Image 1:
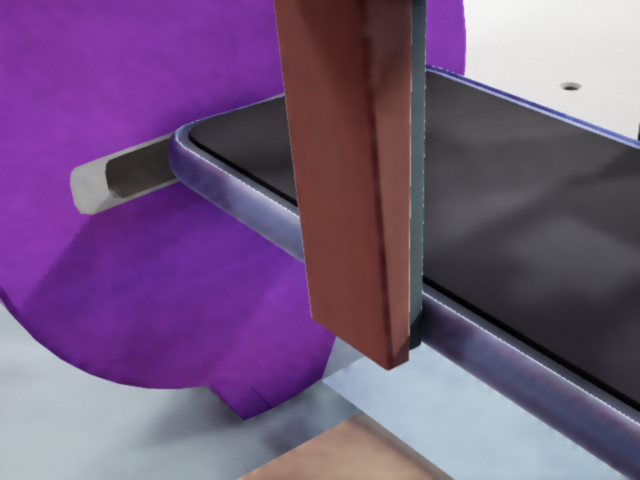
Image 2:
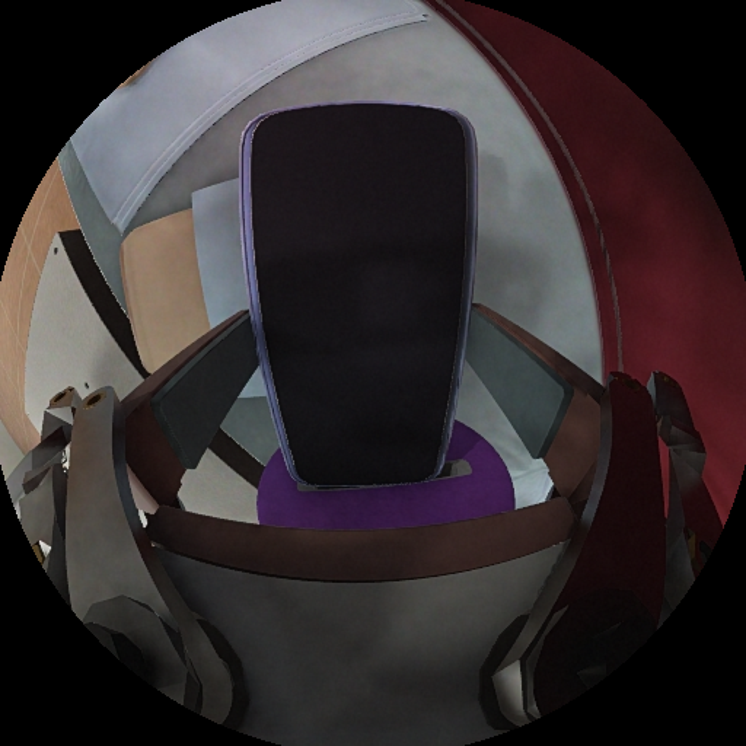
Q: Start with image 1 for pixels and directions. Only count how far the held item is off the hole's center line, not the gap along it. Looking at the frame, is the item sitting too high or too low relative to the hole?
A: Too high
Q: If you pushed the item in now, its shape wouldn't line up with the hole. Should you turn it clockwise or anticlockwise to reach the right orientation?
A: Turn it anticlockwise.
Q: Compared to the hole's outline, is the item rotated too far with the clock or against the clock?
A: with
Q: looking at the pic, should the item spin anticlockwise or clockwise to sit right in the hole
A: anticlockwise
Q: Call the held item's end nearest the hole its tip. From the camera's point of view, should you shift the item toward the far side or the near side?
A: The near side
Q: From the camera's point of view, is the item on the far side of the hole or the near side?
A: The far side
